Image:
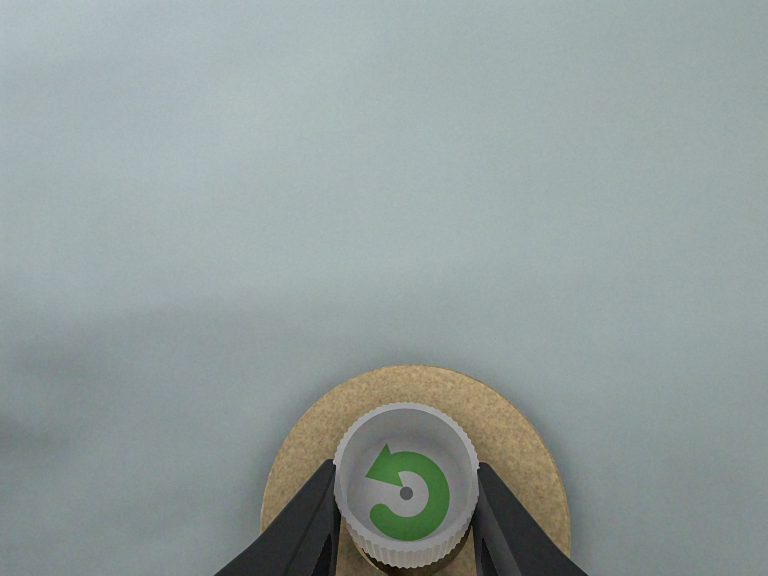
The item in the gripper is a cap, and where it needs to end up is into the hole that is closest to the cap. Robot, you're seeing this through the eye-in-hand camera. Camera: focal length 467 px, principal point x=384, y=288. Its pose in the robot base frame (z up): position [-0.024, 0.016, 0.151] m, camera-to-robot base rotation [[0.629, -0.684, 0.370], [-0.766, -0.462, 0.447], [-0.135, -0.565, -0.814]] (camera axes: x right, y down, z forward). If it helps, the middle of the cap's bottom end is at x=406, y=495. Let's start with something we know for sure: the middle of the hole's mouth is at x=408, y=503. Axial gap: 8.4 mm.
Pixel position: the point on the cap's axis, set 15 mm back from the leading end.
x=405, y=472
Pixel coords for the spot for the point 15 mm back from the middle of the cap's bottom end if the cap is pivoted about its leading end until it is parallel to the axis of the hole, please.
x=399, y=481
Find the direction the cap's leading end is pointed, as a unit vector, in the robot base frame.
[-0.15, -0.01, -0.99]
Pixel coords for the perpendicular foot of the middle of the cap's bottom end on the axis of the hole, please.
x=405, y=497
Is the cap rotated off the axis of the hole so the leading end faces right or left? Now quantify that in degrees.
left, 5 degrees
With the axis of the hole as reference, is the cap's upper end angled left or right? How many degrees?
right, 5 degrees
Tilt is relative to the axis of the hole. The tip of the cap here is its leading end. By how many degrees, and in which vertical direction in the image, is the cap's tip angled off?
7° down
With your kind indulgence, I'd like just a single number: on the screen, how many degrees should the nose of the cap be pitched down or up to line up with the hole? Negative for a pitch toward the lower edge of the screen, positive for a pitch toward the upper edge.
+7°
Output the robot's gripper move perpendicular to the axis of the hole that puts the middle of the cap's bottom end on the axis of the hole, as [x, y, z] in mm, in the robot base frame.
[-0.4, 0.0, 0.0]
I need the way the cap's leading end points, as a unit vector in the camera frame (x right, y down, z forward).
[0.04, 0.67, 0.74]
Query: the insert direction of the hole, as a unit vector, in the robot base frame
[0.00, 0.00, -1.00]
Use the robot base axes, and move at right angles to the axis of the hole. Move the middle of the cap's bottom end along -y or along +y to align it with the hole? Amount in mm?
0.0 mm
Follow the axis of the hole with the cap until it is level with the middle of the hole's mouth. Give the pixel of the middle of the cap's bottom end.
x=409, y=502
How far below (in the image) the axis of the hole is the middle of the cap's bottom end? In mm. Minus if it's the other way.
-0.3
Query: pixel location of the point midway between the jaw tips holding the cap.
x=406, y=481
